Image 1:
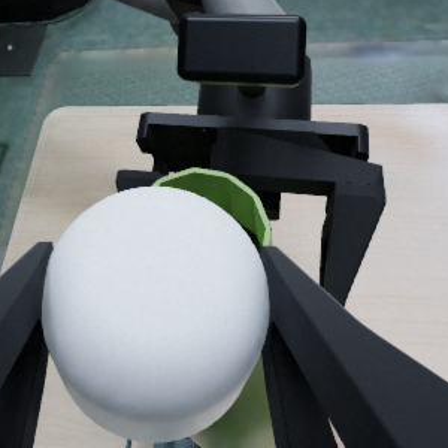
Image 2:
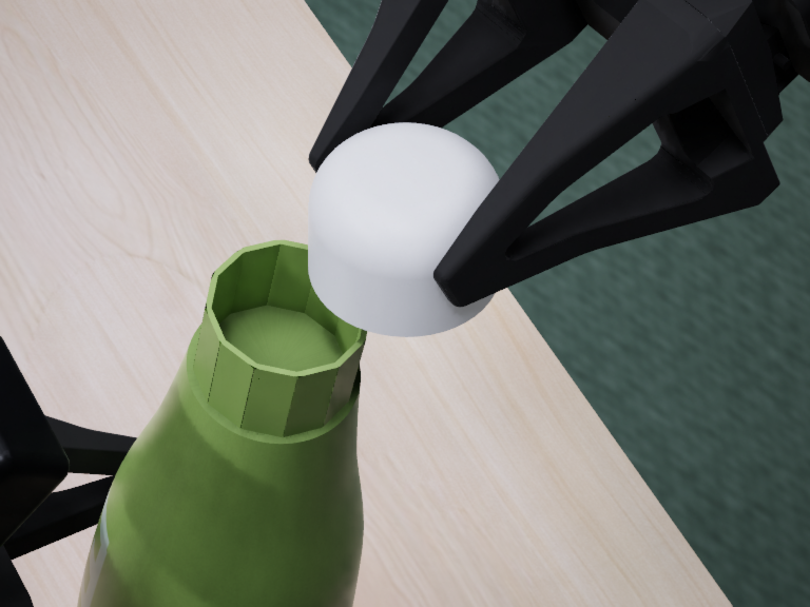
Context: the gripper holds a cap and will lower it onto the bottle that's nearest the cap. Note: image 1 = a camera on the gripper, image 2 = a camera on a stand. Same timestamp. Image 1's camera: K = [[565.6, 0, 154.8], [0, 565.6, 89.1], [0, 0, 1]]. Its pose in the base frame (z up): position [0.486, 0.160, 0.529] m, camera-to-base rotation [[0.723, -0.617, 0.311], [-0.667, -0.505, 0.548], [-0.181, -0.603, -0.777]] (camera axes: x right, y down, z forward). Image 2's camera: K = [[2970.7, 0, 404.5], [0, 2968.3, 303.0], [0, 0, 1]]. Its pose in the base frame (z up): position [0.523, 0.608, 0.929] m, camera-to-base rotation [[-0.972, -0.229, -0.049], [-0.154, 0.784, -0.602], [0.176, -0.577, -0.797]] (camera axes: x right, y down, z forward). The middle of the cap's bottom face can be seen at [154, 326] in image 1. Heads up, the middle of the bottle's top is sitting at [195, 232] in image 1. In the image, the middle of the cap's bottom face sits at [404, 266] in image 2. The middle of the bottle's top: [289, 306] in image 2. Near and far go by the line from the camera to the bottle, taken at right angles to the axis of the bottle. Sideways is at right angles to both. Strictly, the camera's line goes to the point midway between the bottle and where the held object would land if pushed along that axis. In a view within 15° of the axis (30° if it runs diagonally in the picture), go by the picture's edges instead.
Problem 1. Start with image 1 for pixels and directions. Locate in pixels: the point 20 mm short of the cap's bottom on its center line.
[156, 292]
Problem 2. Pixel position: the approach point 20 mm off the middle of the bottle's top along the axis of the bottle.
[184, 196]
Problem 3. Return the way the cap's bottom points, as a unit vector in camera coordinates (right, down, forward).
[-0.02, 0.64, 0.77]
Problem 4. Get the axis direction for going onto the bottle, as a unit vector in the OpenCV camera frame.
[0.18, 0.60, 0.78]
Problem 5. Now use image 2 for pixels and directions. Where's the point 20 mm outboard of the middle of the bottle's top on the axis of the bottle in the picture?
[302, 253]
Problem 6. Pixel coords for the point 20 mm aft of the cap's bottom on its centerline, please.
[406, 202]
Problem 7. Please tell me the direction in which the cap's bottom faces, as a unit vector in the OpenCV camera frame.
[-0.02, 0.69, 0.72]
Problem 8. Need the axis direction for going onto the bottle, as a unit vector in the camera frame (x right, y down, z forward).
[-0.18, 0.58, 0.80]
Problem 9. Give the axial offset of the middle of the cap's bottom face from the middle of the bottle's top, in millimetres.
8.6
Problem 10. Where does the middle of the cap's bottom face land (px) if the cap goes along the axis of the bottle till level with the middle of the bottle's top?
[398, 288]
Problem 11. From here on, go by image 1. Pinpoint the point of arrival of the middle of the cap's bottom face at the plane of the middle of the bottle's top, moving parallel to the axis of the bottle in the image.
[161, 336]
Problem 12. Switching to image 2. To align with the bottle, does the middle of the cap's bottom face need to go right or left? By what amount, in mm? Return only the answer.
22.6 mm left
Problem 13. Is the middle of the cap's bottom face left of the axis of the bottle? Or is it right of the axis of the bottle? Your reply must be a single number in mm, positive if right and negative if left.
22.6
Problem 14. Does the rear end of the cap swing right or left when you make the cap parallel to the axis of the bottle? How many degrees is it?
10 degrees right
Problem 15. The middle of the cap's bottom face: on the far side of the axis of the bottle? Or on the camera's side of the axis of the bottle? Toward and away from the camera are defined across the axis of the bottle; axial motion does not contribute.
Far side
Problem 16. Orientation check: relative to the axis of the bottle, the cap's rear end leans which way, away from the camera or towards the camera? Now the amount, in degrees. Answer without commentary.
6 degrees away
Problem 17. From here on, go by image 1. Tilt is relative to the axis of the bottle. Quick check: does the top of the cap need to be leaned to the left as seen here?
Yes.
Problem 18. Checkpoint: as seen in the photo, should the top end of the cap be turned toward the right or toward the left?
left
